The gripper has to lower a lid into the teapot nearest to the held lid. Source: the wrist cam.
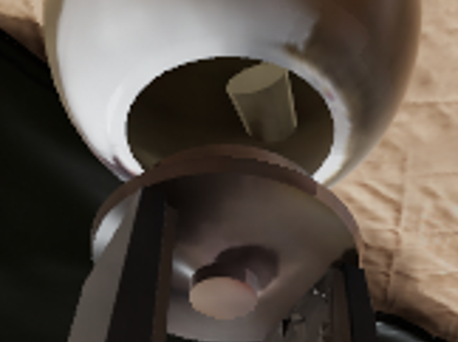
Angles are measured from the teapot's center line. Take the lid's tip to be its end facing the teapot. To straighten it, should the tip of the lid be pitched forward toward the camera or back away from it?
The tip should be pitched forward toward the camera.

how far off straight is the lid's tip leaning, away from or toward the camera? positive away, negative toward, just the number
+5°

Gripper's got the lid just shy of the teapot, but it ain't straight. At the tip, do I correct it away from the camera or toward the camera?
Toward

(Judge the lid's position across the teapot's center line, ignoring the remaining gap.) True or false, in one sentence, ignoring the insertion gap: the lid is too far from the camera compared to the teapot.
True, it is too far from the camera.
